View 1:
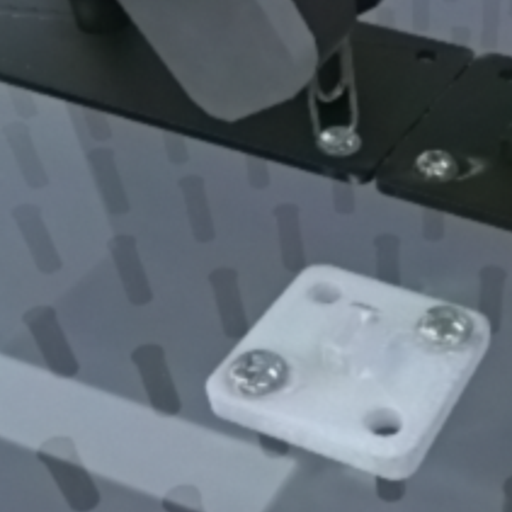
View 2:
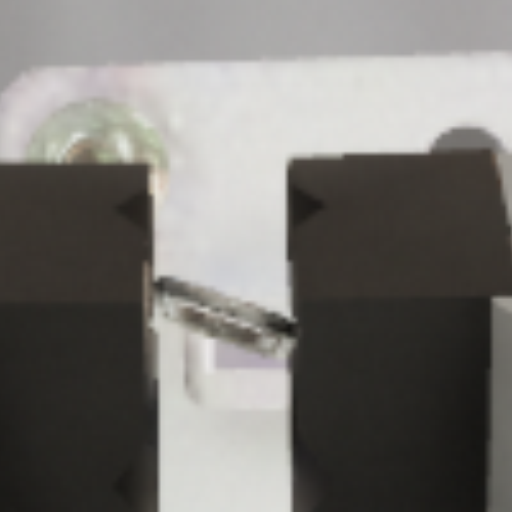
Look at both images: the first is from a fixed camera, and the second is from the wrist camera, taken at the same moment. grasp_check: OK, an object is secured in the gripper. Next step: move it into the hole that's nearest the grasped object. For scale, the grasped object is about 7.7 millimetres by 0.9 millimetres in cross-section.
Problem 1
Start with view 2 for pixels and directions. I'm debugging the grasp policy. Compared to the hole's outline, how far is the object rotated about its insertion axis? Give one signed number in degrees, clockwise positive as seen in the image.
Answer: 21°
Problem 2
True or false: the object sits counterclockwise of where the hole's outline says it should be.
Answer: False.
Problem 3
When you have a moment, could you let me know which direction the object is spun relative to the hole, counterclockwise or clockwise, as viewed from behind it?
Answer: Clockwise
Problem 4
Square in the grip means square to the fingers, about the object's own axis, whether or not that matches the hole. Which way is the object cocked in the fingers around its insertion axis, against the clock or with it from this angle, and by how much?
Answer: With the clock, 21°
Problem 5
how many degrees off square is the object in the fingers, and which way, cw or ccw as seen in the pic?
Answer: 21° cw
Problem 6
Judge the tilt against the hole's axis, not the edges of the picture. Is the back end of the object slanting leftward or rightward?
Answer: It slants rightward.
